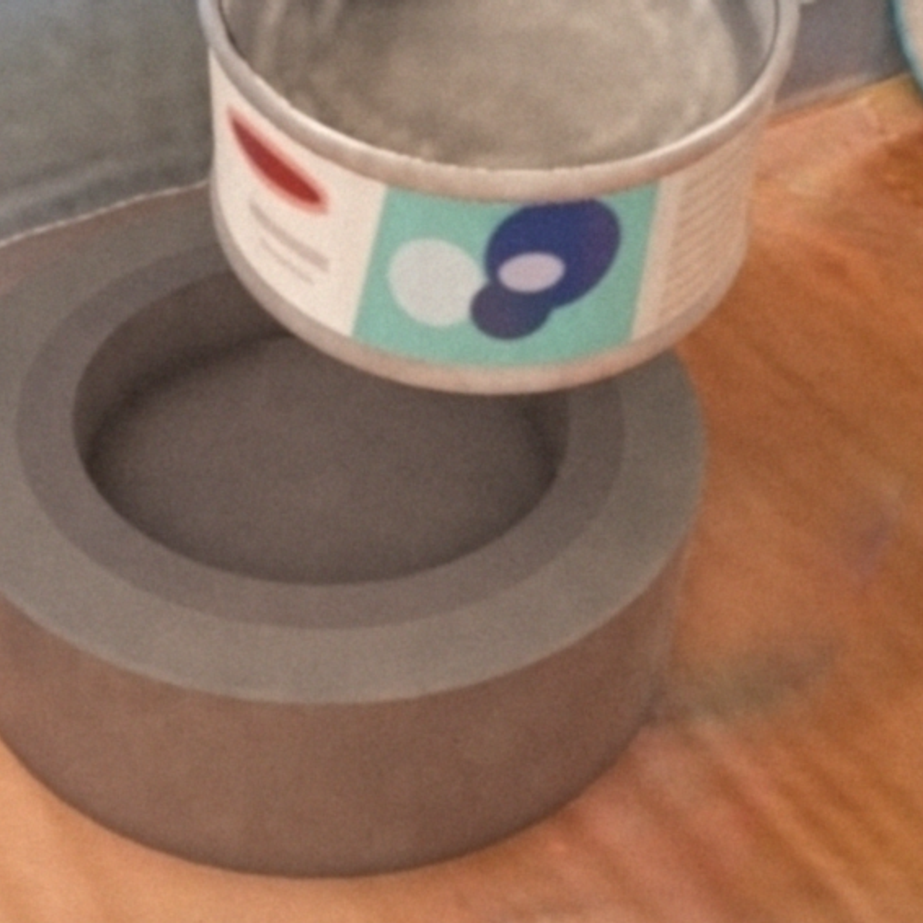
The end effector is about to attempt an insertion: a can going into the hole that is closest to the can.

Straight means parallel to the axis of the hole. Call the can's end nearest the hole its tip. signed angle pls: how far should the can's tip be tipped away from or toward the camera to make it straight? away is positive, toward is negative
-9°
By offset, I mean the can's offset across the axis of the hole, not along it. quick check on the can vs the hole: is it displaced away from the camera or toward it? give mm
toward the camera, 2 mm
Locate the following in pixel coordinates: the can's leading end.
[480, 194]
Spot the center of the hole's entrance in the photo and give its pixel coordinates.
[323, 406]
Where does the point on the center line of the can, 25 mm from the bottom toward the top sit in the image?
[494, 31]
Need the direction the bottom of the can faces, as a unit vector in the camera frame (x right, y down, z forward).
[-0.04, 0.62, 0.78]
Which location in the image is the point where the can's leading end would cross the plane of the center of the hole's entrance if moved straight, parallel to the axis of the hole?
[462, 424]
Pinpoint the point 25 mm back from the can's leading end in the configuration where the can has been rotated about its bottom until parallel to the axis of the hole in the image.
[495, 11]
